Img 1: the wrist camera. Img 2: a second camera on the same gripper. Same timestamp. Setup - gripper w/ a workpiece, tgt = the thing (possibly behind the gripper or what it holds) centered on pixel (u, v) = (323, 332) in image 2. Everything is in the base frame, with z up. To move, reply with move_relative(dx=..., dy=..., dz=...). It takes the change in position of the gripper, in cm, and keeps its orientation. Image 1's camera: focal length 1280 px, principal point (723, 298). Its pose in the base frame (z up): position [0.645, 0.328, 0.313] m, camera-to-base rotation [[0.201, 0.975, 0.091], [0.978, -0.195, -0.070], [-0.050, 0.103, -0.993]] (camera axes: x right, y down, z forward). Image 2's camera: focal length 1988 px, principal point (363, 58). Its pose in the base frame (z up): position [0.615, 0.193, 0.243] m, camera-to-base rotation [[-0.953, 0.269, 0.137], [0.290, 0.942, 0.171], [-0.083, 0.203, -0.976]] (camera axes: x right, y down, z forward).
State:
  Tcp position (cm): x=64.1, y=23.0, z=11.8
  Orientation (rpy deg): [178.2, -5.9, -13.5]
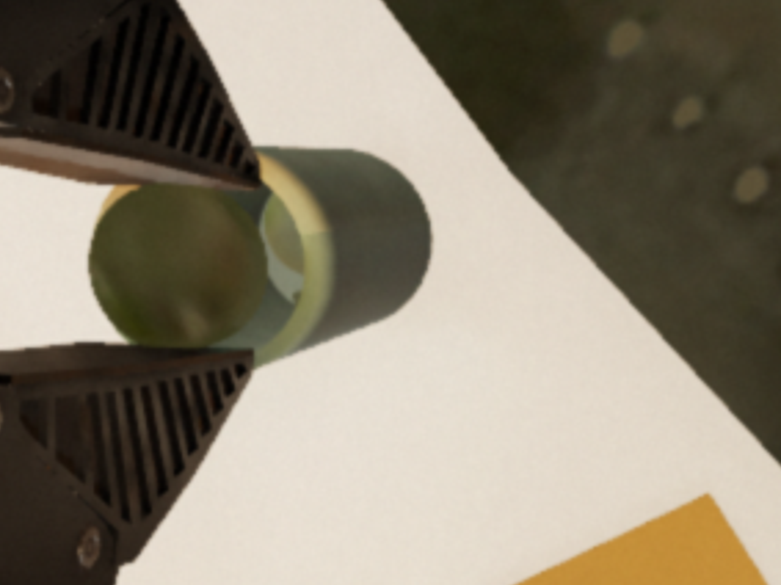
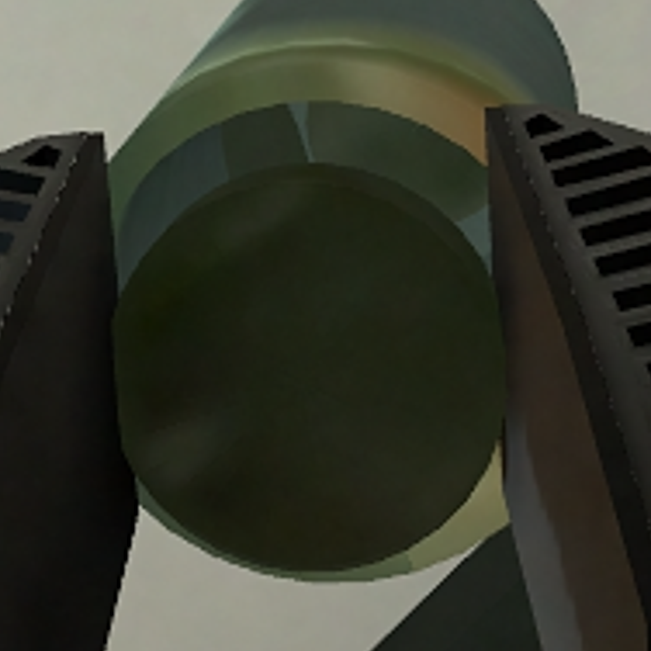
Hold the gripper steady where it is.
move_relative(dx=0.0, dy=0.0, dz=0.0)
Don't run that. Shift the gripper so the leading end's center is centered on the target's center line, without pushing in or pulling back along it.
move_relative(dx=0.0, dy=0.0, dz=0.0)
